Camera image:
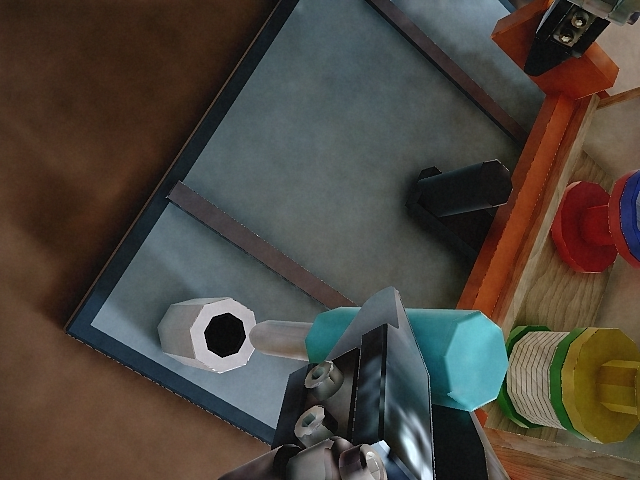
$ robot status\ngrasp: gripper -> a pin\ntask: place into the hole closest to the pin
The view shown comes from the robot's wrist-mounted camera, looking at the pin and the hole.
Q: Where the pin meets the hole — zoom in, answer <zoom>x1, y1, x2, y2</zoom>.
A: <zoom>120, 220, 300, 400</zoom>
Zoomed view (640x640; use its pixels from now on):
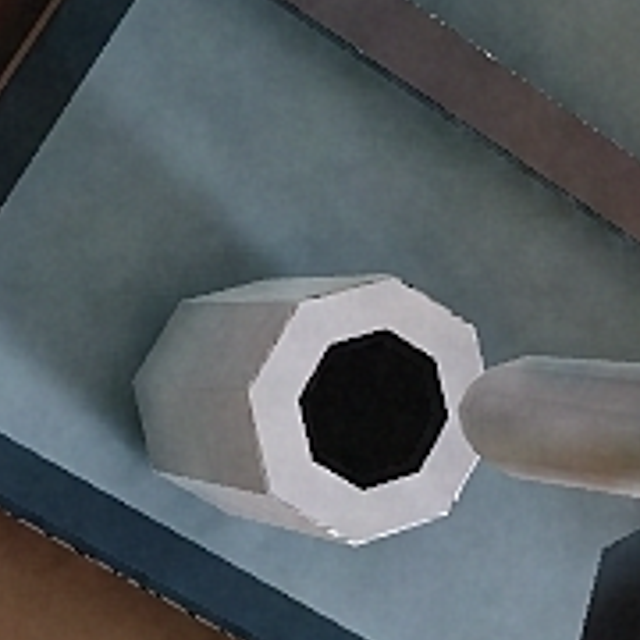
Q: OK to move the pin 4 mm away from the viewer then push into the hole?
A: No. That move goes the wrong way. Tilt the pin's tail end 4.4° toward the viewer, pivoting on its leading end. Move the pin 4 mm toward the viewer. Then push it straight in.
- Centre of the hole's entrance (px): [374, 408]
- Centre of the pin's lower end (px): [485, 412]
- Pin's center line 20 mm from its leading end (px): [609, 426]
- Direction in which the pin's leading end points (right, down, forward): [-0.55, 0.07, 0.83]
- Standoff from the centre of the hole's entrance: 15 mm
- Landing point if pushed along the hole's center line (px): [415, 405]
